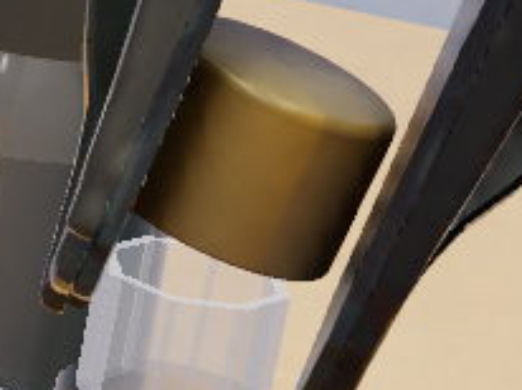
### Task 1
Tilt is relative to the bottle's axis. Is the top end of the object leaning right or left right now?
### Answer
Right

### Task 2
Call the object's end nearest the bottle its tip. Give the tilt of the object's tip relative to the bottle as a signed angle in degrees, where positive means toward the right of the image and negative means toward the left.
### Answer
-13.2°

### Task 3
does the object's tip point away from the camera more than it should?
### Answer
no

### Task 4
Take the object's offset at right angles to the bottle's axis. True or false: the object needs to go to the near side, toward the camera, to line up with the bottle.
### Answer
True

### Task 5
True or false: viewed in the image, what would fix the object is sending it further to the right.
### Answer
False

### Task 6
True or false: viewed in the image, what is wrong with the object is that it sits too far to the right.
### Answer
True

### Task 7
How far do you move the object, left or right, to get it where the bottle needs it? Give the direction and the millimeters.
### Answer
1.0 mm left
